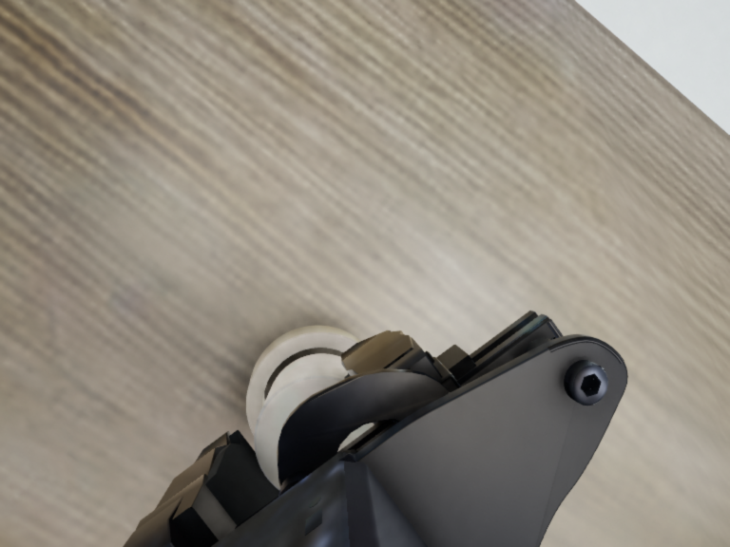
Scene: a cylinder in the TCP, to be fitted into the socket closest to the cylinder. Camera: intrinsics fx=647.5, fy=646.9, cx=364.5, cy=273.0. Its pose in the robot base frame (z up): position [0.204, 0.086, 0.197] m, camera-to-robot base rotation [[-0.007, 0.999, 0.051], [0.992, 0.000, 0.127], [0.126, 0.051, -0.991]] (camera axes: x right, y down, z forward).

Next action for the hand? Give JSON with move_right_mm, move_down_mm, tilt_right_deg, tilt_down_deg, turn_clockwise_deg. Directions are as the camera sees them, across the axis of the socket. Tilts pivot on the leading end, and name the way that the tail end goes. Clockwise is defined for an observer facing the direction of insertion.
{"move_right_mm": 0.0, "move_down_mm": 1.7, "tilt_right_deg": 4, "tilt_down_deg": 1, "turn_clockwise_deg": 0}
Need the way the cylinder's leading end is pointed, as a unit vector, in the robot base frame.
[0.01, 0.08, -1.00]
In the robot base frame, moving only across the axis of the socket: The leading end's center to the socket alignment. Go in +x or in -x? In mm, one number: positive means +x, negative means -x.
+1.7
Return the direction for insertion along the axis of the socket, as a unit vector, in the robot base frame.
[0.00, 0.00, -1.00]
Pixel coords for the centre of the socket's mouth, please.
(319, 403)
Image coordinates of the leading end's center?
(321, 407)
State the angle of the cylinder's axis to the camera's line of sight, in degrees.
14 deg
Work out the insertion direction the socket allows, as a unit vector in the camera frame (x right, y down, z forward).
[-0.13, -0.05, 0.99]
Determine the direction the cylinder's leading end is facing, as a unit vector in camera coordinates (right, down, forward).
[-0.05, -0.04, 1.00]
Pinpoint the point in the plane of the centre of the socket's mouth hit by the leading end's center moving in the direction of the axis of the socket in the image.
(319, 397)
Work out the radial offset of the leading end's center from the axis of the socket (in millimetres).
1.7 mm
